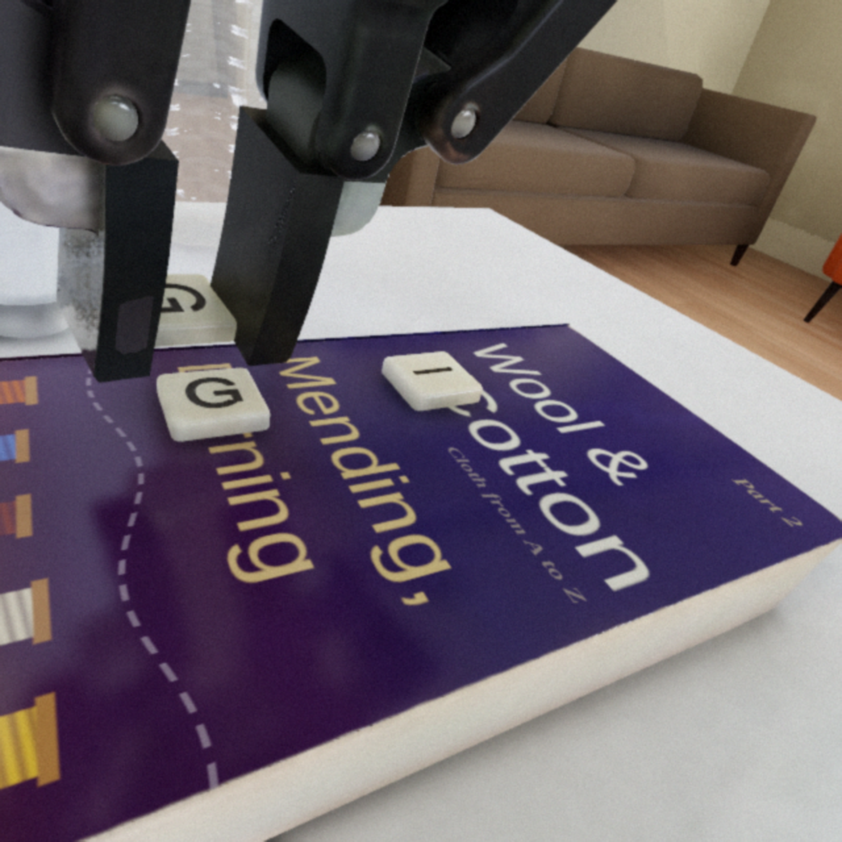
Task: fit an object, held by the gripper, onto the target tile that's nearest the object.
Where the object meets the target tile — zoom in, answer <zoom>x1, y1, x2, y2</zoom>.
<zoom>40, 150, 340, 450</zoom>
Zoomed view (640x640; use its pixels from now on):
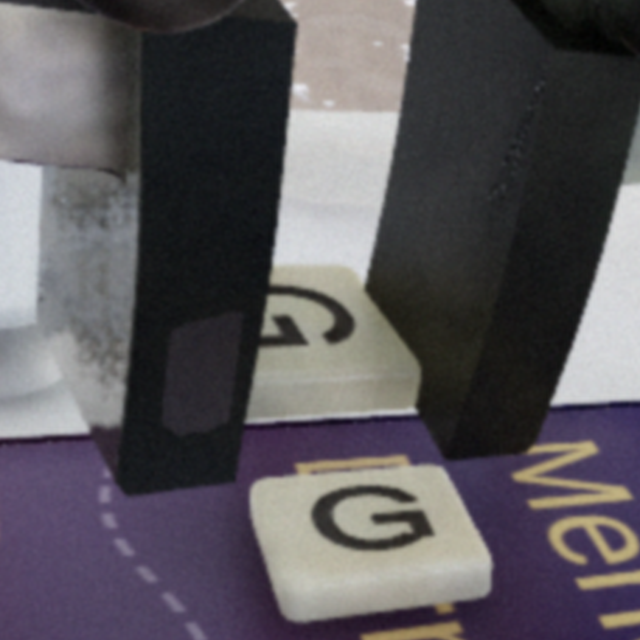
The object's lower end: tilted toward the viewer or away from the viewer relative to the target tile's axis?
away
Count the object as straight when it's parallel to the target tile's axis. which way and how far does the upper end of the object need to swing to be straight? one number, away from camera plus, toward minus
+5°
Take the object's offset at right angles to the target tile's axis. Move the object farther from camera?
No
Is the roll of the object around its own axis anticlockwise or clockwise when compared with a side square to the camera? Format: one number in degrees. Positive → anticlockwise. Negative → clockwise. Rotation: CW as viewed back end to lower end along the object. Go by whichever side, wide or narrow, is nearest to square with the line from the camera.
20
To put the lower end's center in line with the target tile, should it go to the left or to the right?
right
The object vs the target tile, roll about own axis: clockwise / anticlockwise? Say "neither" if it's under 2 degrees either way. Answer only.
anticlockwise
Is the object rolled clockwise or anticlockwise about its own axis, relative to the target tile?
anticlockwise
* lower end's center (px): (280, 357)
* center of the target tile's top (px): (370, 517)
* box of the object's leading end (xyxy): [135, 300, 424, 425]
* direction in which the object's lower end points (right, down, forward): [-0.31, 0.76, 0.57]
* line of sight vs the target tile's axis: 57 degrees
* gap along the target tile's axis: 15.2 mm
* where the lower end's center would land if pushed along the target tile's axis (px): (286, 500)
